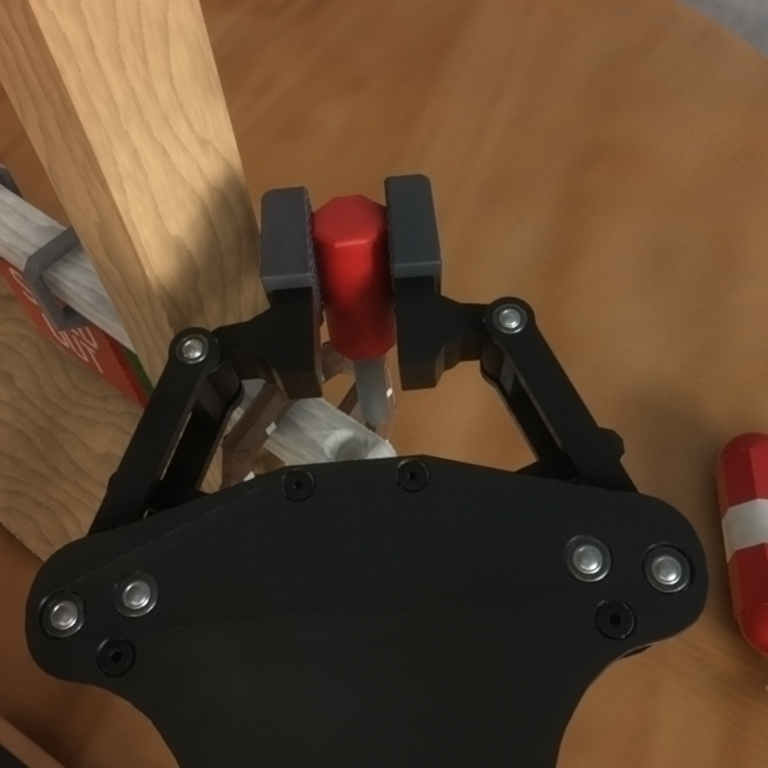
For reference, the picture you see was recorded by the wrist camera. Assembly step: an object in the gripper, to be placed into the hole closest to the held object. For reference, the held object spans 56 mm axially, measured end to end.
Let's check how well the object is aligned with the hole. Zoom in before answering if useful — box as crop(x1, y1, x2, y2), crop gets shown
crop(270, 320, 450, 500)
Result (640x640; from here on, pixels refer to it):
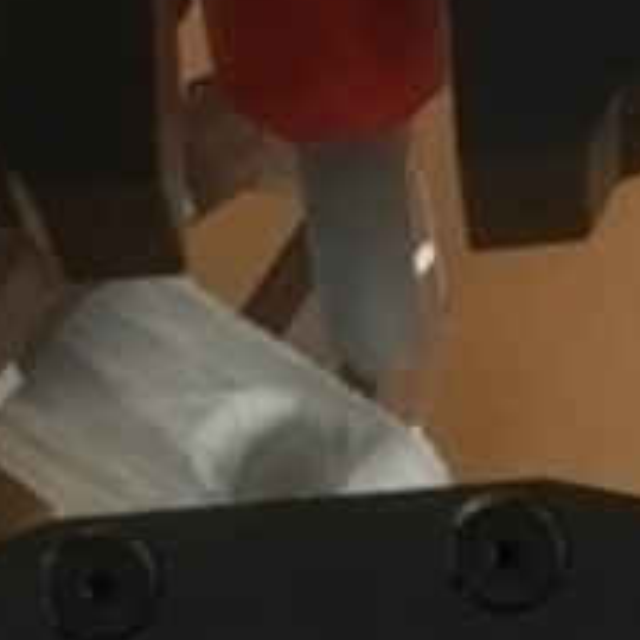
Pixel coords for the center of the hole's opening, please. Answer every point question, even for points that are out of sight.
[271, 453]
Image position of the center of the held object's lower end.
[378, 363]
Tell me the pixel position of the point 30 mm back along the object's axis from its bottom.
[331, 19]
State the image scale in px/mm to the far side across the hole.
14.1
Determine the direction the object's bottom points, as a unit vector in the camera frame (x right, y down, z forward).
[0.08, 0.64, 0.76]
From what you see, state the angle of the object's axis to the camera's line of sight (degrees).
37.9°
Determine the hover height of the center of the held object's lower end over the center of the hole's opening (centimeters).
0.18 cm
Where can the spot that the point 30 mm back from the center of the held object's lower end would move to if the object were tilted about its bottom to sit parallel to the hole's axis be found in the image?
[333, 50]
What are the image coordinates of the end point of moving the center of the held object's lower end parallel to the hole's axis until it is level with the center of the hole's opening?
[380, 379]
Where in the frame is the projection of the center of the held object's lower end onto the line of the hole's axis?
[268, 437]
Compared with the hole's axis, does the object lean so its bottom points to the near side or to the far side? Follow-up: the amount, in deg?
near side, 4.2°
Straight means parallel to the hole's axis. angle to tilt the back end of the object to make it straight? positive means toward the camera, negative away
+4.2°
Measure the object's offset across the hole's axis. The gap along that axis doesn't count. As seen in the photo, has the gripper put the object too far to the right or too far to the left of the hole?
It has put it too far to the right.
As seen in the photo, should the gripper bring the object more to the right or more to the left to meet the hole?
It should bring it more to the left.
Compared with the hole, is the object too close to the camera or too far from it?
Too far
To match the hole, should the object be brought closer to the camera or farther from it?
Closer
